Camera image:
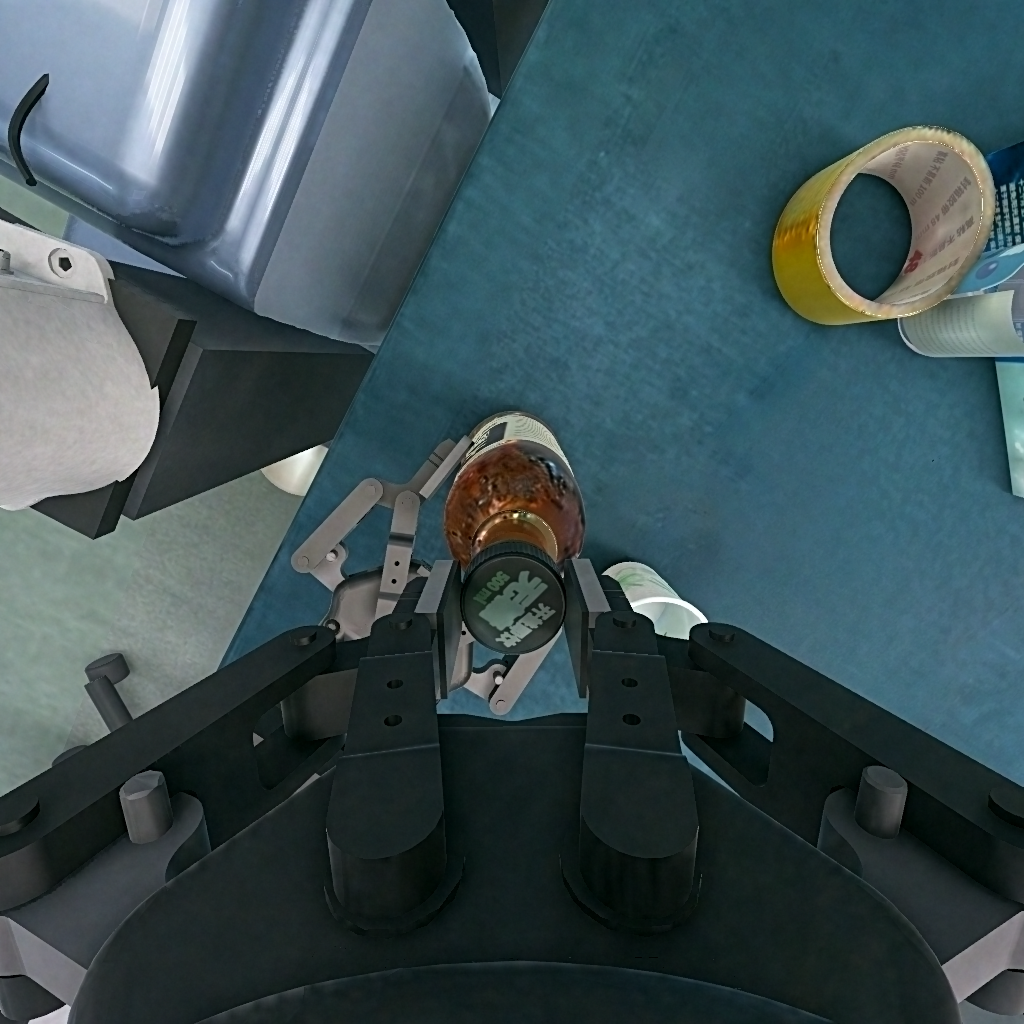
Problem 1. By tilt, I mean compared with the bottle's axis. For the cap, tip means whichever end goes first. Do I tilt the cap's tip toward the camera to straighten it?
Yes.

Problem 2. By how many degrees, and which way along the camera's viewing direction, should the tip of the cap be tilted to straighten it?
7° toward the camera

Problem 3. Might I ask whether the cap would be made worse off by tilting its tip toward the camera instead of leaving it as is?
No

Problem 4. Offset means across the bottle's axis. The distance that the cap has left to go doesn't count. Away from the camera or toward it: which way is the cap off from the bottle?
toward
